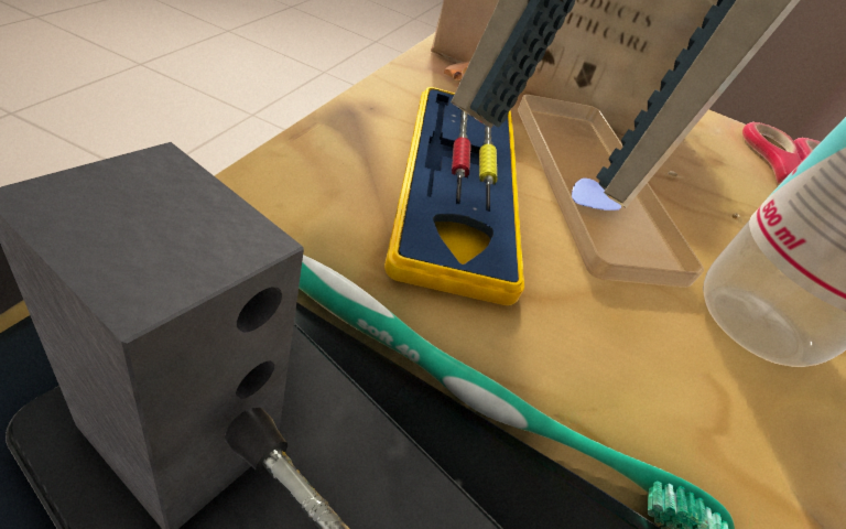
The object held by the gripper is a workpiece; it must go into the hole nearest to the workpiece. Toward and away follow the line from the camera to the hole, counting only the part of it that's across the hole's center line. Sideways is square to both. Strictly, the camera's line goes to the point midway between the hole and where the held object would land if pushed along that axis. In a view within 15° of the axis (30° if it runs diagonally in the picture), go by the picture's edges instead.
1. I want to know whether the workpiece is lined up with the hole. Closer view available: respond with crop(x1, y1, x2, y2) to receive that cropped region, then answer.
crop(80, 219, 390, 529)
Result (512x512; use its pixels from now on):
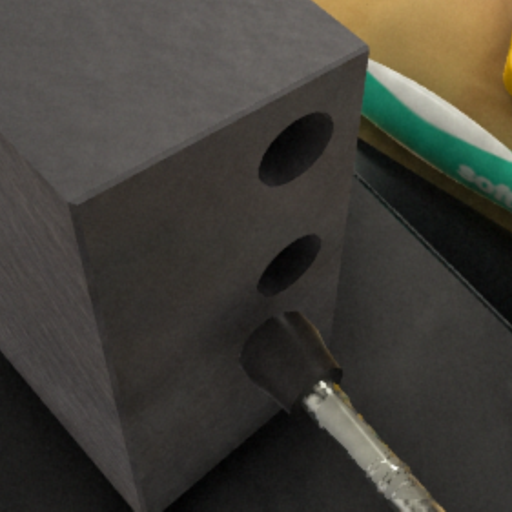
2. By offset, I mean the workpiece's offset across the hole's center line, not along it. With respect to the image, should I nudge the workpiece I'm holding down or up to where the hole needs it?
up
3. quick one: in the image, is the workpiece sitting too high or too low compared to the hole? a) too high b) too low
b
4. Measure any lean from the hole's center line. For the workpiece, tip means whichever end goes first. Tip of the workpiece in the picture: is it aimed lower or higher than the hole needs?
higher
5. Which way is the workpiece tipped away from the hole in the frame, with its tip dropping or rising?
rising
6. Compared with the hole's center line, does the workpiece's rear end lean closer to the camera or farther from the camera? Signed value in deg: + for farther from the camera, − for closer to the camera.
-6
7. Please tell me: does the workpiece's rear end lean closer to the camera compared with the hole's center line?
yes
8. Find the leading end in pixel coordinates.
[268, 336]
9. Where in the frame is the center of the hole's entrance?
[290, 265]
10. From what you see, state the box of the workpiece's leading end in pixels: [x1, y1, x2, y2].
[234, 307, 300, 366]
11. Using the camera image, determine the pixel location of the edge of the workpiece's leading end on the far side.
[281, 347]
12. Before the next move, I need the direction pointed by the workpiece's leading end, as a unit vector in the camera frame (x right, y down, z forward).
[-0.73, -0.54, 0.42]
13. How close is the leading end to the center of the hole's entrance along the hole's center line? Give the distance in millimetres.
4.6 mm
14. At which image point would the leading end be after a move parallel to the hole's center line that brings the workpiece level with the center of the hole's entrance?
[244, 312]
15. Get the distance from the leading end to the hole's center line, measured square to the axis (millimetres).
7.6 mm
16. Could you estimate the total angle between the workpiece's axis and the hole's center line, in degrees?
7°
